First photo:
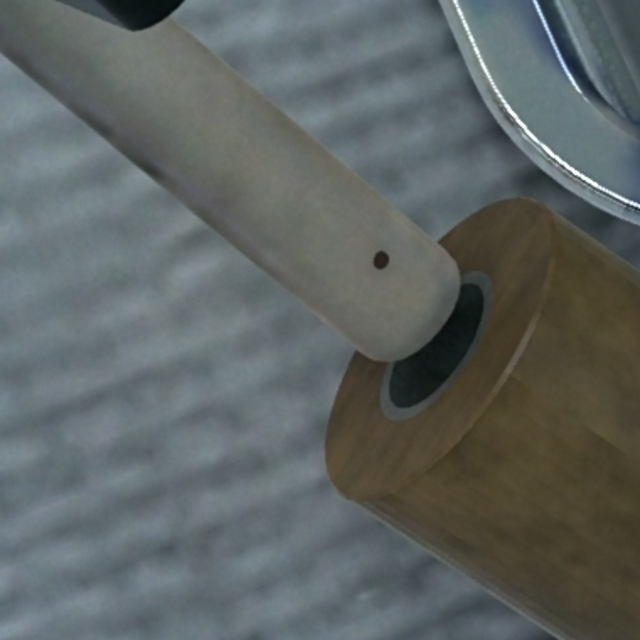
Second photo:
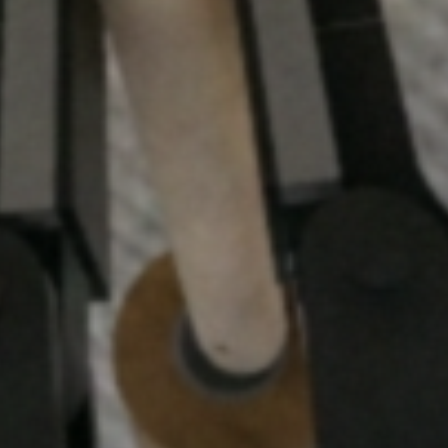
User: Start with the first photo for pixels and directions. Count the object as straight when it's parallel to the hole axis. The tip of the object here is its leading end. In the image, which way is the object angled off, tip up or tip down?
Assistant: Tip down
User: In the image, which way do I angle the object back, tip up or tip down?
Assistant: Tip up
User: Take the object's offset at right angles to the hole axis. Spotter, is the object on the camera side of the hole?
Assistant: No
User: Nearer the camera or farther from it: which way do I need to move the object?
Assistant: Nearer the camera.
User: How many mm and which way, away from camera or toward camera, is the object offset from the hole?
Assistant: 1.7 mm away from the camera.
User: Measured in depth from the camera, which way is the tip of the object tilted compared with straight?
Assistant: Away from the camera
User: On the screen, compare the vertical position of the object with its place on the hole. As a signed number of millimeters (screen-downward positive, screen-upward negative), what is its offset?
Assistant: -1.8 mm
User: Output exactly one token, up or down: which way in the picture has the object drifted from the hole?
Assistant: up
